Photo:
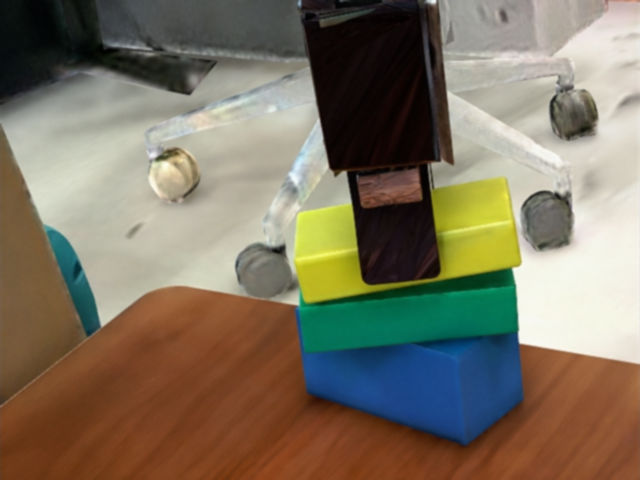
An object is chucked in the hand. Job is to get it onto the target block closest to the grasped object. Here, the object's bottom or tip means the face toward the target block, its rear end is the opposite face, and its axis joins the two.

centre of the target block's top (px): [404, 274]
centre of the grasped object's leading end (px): [411, 262]
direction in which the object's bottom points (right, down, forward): [0.21, 0.88, 0.43]
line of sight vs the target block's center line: 63.2°
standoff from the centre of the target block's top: 5.6 mm
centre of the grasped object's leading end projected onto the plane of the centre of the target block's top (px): [413, 280]

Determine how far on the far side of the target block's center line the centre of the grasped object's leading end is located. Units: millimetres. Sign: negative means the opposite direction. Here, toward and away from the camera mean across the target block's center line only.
-4.6

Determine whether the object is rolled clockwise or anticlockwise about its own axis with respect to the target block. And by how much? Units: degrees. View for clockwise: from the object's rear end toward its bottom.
1.8° clockwise

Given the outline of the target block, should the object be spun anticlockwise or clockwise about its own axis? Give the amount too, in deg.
1.8° anticlockwise

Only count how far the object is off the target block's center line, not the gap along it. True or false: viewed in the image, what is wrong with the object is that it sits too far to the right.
True

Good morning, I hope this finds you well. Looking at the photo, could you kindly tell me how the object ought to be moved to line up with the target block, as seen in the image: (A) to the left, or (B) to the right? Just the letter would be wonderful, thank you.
A

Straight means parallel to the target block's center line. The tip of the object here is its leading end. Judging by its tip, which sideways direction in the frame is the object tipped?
Right

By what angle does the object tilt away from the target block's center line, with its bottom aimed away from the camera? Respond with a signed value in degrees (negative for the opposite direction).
0.6

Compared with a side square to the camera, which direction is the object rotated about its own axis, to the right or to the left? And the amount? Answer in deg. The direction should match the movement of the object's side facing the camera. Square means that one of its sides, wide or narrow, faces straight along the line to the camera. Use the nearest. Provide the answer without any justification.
4.3° left
